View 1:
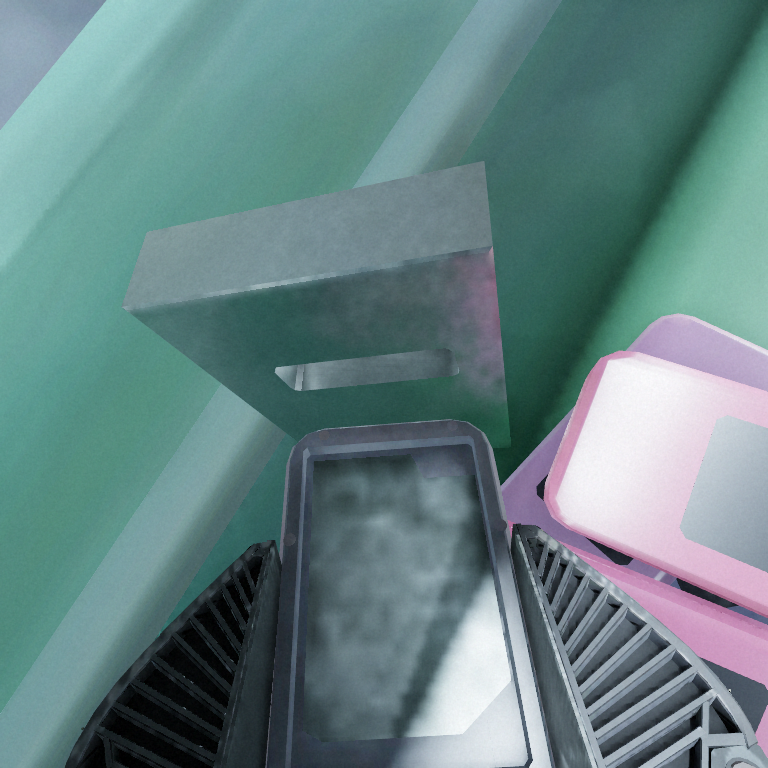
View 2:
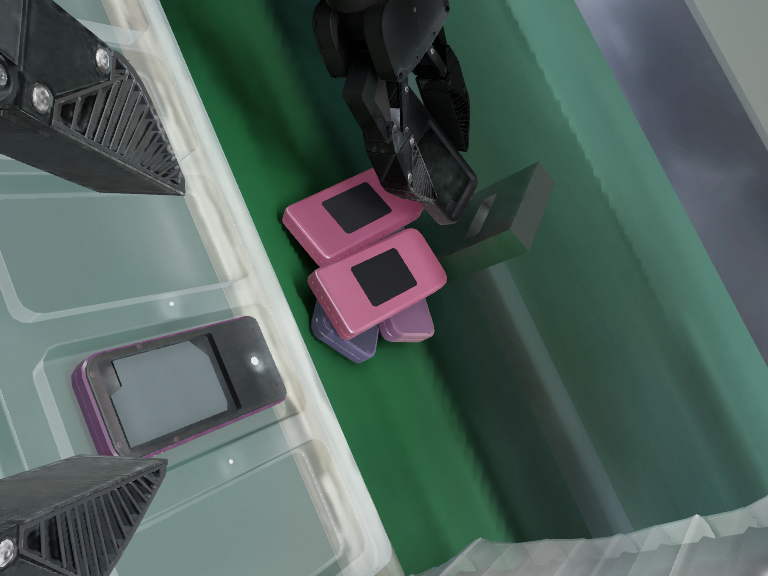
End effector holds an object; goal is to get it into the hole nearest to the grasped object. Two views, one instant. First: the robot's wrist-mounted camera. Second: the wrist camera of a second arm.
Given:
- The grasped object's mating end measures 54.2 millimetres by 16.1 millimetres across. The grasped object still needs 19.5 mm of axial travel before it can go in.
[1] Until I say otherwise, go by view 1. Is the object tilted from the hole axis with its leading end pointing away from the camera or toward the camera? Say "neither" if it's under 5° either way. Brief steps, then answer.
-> If it were straight, the object would be seen about 70° from end-on
It's seen about 60° from end-on
Its rear end leans 70 - 60 = 10° toward the camera, so its leading end points away from the camera
So: Away
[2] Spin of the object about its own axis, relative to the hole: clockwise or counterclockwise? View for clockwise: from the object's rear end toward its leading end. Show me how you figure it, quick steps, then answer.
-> Across its leading end, its midline runs from [310, 439] to [466, 427]
Matched to the hole, that would run from [314, 446] to [466, 419]
So it's rolled about 12° clockwise
So: Clockwise
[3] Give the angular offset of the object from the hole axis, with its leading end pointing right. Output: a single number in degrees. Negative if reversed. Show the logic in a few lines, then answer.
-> Leading end at [388, 433]
50 mm back along its center line: [400, 631]
If it were straight, that would be at [382, 633]
The difference has a component of 15.9 px right
At about 4.38 px/mm, that's 15.9 / 4.38 = 3.6 mm
Its rear end leans asin(3.6 / 50) = 4° that way, so its leading end points left
So: -4
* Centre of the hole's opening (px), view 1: [365, 371]
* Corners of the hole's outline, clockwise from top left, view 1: [270, 367], [452, 347], [460, 375], [294, 391]
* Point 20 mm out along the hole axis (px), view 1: [362, 434]
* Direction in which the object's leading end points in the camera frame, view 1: [-0.05, -0.81, 0.58]
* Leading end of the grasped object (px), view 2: [462, 205]
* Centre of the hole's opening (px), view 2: [480, 215]
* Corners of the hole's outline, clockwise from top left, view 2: [482, 199], [497, 192], [478, 233], [463, 240]
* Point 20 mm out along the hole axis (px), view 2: [466, 198]
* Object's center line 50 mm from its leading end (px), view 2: [427, 162]
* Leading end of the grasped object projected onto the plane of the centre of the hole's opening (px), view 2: [476, 221]
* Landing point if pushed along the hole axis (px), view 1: [389, 372]
